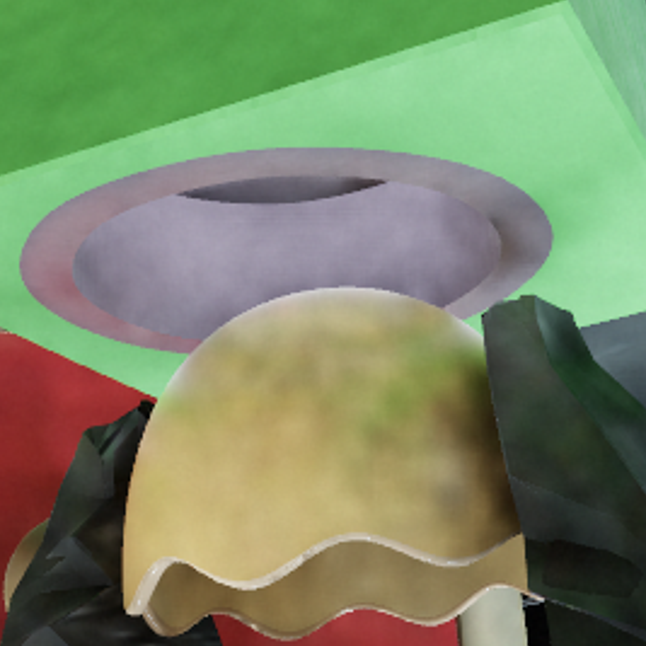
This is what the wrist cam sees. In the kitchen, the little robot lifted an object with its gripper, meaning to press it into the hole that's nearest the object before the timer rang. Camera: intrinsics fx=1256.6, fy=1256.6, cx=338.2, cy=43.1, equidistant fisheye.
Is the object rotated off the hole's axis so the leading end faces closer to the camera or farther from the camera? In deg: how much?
1 deg farther
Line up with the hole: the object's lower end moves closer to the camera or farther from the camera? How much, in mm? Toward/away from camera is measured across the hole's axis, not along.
2 mm closer
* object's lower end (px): (329, 303)
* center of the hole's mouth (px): (287, 272)
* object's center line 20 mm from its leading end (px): (346, 497)
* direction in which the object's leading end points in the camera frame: [-0.08, -0.83, 0.55]
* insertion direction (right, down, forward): [-0.08, -0.84, 0.54]
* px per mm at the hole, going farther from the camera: 3.8
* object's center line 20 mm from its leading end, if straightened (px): (345, 498)
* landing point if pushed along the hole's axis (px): (327, 276)
